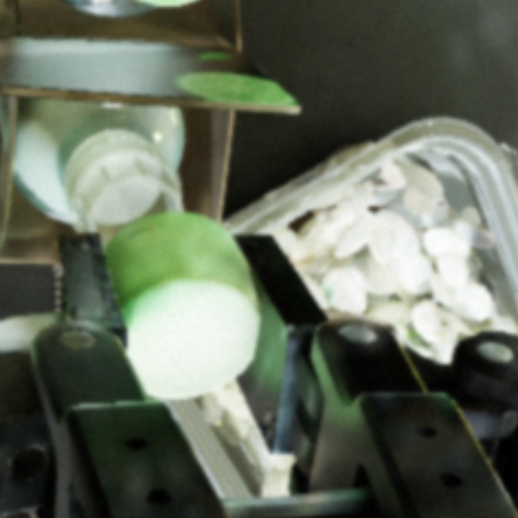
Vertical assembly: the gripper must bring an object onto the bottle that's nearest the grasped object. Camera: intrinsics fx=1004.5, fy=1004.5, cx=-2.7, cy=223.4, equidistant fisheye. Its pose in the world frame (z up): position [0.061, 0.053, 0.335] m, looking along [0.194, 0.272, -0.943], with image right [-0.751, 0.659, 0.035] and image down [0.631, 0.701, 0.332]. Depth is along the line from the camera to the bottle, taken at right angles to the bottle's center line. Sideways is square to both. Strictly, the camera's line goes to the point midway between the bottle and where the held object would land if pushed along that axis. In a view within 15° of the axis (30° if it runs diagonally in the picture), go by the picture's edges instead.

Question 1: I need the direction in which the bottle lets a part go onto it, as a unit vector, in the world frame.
[0.00, 0.00, -1.00]
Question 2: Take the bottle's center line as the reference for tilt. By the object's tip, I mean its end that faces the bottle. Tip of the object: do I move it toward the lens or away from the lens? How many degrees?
Away from the lens, 11.7°
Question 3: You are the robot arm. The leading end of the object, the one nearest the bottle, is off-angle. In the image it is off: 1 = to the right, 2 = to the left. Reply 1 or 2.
1
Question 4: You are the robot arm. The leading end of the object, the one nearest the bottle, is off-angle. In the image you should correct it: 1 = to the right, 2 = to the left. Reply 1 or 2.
2
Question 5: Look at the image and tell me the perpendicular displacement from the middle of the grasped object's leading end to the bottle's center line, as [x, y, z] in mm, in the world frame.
[1.6, 2.7, 0.0]
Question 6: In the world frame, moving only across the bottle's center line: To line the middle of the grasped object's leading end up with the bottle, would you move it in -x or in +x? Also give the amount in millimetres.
+x, 1.6 mm
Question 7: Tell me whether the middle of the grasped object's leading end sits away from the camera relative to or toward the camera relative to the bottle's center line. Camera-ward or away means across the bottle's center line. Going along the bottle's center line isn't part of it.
toward
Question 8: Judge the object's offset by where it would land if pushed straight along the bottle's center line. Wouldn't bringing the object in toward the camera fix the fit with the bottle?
No
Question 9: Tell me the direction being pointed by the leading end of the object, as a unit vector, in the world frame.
[-0.17, -0.17, -0.97]
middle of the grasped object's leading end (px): (168, 274)
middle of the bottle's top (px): (137, 222)
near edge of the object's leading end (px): (138, 218)
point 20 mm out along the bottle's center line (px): (155, 259)
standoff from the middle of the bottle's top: 34.5 mm
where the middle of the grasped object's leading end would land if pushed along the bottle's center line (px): (134, 208)
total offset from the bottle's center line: 3.1 mm
